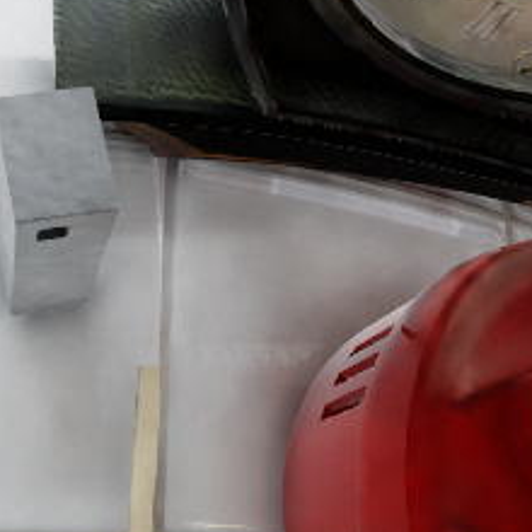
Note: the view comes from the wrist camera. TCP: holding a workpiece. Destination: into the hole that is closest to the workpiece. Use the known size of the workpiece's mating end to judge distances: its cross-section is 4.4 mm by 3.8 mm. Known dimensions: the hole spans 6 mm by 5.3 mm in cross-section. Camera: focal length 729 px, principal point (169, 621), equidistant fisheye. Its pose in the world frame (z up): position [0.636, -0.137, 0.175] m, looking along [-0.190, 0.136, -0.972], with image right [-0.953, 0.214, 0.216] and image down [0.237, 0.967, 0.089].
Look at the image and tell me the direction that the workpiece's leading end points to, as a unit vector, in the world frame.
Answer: [-0.30, -0.93, -0.18]
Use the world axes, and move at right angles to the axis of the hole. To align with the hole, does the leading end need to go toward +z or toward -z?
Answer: +z
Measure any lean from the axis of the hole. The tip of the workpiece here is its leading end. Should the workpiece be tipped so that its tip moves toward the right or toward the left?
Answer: Its tip should move toward the left.
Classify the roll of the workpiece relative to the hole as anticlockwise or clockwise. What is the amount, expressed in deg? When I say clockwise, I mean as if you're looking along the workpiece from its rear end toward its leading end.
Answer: Unclear from this view: somewhere between 20° clockwise and 28° anticlockwise. A closer look or another angle would help.
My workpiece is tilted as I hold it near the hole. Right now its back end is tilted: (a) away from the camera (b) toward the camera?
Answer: b
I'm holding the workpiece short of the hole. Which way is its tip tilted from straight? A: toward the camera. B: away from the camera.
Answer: B
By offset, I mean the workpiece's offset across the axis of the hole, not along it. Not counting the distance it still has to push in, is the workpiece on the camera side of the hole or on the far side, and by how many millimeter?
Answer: On the far side, 8.8 mm.
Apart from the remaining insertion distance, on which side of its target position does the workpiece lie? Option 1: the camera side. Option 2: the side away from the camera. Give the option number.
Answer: 2
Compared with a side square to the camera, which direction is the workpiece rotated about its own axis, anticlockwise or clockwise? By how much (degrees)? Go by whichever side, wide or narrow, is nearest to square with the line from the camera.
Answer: Can't tell exactly from this view: probably between 30° clockwise and 19° anticlockwise. A closer look or another angle would help.
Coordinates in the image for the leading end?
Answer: (150, 370)
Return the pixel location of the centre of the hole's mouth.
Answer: (52, 233)
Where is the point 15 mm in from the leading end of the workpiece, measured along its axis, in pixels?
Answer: (145, 442)
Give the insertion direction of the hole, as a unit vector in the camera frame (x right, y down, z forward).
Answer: [-0.20, -0.97, -0.13]
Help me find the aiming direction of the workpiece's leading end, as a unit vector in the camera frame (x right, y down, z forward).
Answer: [0.05, -0.99, 0.11]
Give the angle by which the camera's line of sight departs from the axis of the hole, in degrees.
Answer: 66
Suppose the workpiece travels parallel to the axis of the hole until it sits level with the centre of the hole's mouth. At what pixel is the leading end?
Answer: (121, 236)
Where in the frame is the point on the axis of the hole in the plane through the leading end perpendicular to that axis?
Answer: (81, 374)
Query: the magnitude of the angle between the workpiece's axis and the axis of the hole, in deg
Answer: 20
